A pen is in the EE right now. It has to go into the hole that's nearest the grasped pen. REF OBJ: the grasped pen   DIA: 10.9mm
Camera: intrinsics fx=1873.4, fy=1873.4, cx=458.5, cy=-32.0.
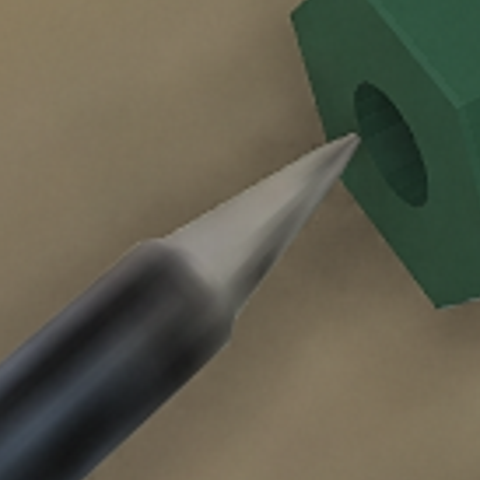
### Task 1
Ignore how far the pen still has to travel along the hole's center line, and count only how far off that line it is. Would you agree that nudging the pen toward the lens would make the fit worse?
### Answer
No

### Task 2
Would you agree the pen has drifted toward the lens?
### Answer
No

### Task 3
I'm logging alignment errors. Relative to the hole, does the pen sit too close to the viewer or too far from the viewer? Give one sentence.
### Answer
It sits too far from the viewer.

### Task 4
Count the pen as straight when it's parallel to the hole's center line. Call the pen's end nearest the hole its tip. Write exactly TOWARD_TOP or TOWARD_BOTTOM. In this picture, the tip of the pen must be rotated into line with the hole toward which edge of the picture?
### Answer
TOWARD_BOTTOM

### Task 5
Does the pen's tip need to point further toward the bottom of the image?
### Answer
Yes

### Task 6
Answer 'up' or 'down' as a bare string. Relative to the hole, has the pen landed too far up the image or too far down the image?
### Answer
up

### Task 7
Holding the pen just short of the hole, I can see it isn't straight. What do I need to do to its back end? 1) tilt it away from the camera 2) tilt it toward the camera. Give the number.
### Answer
1

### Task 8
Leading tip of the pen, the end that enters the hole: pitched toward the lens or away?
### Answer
Away

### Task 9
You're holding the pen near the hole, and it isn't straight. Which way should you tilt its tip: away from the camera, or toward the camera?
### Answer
toward
